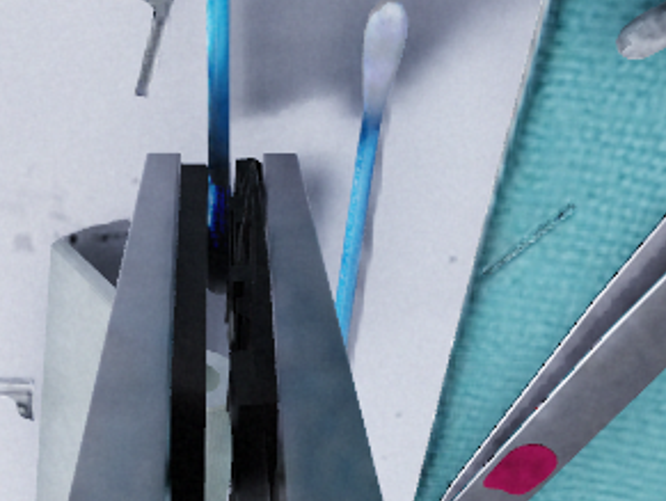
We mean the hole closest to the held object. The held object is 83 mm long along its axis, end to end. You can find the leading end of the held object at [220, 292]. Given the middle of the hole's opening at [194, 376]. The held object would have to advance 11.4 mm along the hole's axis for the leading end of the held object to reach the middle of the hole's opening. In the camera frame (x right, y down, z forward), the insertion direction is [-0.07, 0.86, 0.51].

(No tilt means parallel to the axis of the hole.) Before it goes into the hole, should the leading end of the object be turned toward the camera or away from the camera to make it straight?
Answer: away
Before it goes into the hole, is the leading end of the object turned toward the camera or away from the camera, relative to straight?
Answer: toward
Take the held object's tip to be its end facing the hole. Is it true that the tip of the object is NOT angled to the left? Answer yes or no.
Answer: yes
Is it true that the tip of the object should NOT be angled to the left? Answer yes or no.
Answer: no
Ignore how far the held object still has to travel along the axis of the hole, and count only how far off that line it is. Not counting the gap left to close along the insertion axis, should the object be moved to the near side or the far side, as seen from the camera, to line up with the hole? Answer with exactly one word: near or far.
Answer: near
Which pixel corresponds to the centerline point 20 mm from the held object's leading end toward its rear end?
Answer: [220, 136]
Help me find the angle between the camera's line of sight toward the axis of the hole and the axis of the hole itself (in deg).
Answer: 52.9
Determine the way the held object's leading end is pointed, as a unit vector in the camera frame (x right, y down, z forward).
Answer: [0.04, 0.88, 0.47]
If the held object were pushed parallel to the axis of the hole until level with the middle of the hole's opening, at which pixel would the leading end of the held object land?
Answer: [210, 370]
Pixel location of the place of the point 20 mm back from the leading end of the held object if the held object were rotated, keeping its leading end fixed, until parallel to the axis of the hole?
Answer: [240, 141]
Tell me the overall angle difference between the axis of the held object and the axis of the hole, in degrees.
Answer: 6.8
